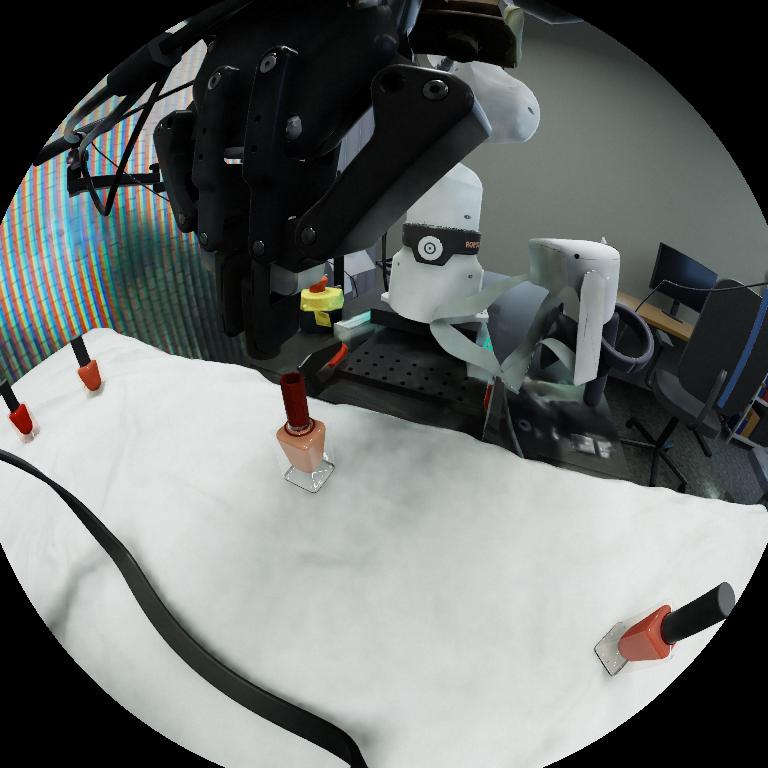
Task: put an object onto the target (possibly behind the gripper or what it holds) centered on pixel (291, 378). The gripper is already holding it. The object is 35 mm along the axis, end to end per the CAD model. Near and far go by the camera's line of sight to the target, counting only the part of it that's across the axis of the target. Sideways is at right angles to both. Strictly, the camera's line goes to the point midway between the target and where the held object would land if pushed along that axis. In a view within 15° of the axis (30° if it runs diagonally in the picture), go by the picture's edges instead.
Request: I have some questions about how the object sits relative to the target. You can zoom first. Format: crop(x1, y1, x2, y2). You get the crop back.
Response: crop(220, 300, 340, 420)
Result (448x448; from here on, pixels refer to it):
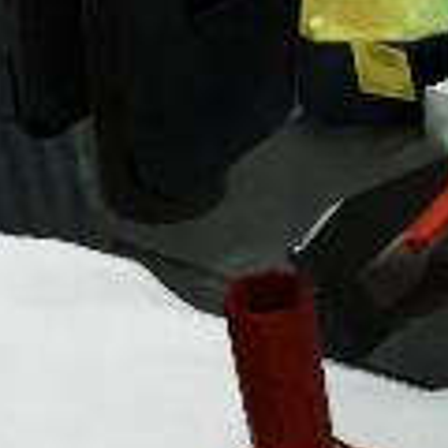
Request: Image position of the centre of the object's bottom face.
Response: [165, 183]
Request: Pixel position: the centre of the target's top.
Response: [267, 294]
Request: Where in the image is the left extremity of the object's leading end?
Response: [99, 190]
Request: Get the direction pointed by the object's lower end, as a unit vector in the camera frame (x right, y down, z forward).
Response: [-0.20, 0.72, 0.66]
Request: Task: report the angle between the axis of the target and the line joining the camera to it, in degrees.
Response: 57°
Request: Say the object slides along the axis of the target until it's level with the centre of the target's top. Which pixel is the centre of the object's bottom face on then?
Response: [189, 312]
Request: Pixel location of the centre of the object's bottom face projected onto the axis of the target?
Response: [248, 166]
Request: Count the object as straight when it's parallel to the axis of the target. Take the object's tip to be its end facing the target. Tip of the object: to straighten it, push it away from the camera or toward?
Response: Toward
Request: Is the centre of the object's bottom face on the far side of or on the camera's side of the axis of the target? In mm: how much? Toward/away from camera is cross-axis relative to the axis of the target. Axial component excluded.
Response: camera's side, 0.6 mm
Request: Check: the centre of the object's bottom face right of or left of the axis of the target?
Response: left
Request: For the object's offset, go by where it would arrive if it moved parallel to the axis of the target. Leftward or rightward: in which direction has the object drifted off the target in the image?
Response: Leftward
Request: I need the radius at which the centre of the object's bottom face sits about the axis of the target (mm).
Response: 10.9 mm
